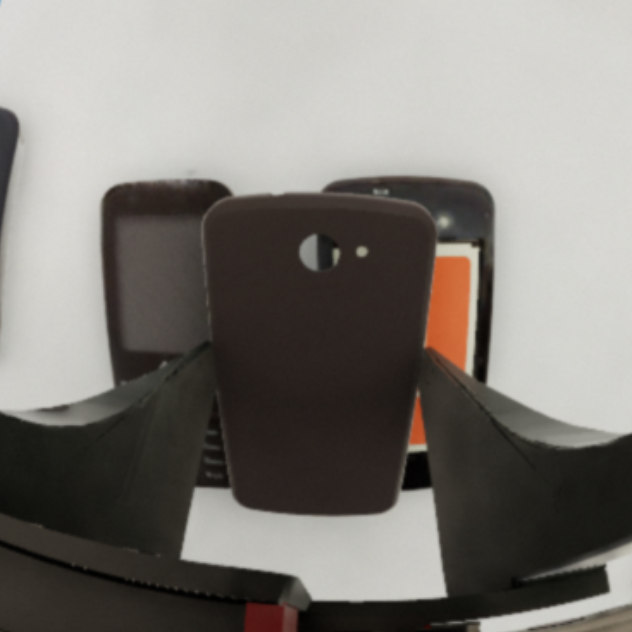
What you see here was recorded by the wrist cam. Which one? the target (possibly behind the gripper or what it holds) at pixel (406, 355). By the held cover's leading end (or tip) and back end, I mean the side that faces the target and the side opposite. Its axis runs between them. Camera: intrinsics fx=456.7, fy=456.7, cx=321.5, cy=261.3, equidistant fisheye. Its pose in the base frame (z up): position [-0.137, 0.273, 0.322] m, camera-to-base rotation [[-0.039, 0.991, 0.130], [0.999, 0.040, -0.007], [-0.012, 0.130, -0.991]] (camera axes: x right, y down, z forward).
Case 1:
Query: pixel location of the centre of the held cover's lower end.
[316, 385]
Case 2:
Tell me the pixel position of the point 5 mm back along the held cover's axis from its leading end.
[316, 394]
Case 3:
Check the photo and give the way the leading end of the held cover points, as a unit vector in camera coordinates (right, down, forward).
[0.03, -0.35, 0.94]
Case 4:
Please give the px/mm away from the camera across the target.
2.4
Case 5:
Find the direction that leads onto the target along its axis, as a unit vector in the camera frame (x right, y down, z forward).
[0.01, -0.13, 0.99]
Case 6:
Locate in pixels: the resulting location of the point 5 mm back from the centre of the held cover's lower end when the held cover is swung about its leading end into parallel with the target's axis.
[316, 391]
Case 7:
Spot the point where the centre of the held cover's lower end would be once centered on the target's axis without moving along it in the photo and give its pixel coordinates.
[415, 372]
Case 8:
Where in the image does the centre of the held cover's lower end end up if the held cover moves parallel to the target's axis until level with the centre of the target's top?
[317, 367]
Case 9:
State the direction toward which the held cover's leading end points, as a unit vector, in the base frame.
[-0.22, 0.01, -0.98]
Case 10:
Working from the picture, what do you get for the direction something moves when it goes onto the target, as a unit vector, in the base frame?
[0.00, 0.00, -1.00]
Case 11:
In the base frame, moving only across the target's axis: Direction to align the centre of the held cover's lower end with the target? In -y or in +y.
+y
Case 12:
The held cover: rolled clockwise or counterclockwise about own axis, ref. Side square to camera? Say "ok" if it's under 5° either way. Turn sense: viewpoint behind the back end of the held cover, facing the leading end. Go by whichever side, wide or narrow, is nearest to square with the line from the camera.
ok
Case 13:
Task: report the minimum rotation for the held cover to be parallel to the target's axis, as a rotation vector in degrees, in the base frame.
[0, -13, 0]
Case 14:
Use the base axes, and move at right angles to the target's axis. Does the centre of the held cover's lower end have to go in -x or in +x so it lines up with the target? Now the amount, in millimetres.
6 mm -x
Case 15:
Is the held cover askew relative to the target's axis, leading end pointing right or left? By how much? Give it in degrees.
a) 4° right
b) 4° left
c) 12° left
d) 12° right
a
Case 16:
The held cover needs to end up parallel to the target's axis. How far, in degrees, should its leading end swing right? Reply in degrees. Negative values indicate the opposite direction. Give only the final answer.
-4
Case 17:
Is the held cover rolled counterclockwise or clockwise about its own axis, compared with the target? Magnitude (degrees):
2° clockwise
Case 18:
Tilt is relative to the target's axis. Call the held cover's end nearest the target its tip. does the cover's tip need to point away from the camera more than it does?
yes
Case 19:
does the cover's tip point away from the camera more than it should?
no
